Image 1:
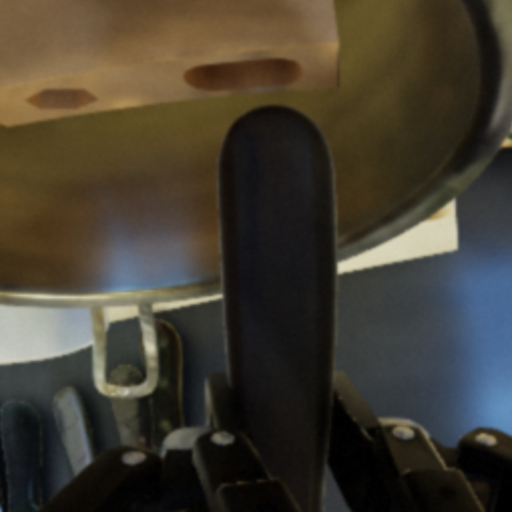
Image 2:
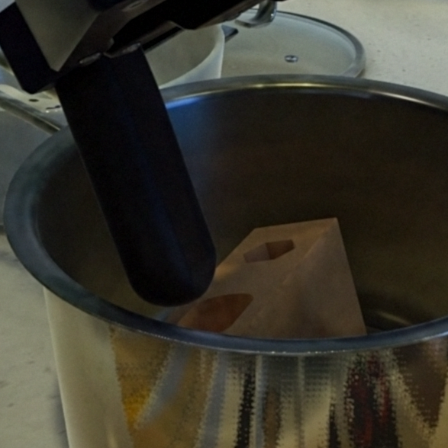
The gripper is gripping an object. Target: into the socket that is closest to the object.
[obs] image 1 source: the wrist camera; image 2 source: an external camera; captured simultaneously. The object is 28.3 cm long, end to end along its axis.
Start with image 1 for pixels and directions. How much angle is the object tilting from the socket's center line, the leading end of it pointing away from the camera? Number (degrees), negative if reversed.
-4
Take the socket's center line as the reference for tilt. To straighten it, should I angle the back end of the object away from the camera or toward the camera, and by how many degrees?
Toward the camera, 4 degrees
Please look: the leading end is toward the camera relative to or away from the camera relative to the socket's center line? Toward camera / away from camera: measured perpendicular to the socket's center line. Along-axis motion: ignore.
Away
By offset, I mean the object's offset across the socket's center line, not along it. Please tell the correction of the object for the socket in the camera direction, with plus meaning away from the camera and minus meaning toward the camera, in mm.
-2.0 mm
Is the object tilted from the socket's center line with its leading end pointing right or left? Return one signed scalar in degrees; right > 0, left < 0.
0
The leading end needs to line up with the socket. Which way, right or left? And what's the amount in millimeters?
Left, 6.6 mm
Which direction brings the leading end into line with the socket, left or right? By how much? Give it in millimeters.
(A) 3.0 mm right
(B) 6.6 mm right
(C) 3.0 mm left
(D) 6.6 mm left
D
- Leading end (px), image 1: [271, 105]
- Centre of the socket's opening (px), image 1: [243, 75]
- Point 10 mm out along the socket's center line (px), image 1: [246, 111]
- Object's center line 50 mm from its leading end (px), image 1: [280, 299]
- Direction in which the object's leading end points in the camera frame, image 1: [-0.05, -0.98, -0.17]
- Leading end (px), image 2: [187, 301]
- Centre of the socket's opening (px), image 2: [211, 315]
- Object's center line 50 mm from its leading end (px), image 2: [125, 143]
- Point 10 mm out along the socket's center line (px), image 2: [202, 286]
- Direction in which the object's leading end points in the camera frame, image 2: [0.29, 0.90, 0.34]
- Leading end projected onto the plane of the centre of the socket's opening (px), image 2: [195, 325]
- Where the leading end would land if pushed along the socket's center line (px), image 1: [269, 76]
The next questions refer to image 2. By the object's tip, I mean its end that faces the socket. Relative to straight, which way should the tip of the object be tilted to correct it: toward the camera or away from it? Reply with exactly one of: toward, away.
away
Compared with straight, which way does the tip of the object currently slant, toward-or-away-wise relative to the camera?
Toward the camera
